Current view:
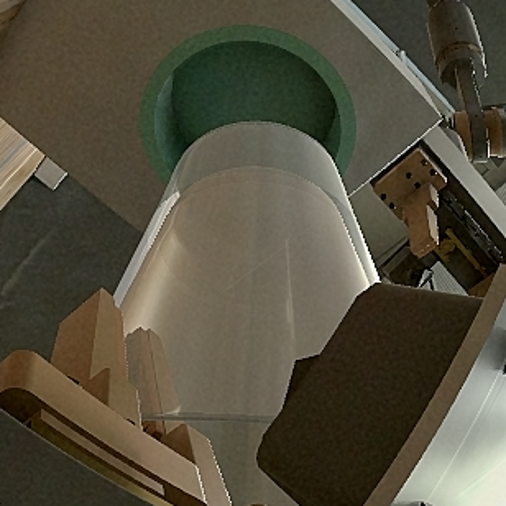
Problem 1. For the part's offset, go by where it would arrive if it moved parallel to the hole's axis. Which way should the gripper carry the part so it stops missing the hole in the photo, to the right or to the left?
It should carry it to the left.

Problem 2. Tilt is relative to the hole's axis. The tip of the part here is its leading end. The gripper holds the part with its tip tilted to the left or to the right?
The tip is tilted to the left.

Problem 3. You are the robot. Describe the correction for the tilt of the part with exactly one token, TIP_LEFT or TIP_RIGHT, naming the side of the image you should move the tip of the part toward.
TIP_RIGHT

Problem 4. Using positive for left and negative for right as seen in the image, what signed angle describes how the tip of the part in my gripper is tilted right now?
5.3°

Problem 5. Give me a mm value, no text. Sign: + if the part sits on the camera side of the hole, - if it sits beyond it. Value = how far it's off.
-15.4

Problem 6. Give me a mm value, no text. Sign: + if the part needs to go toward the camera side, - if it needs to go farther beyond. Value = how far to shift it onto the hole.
15.4

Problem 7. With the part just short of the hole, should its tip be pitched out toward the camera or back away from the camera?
Back away from the camera

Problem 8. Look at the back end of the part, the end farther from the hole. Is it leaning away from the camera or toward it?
Away

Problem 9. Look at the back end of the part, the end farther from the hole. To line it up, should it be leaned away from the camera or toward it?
Toward it
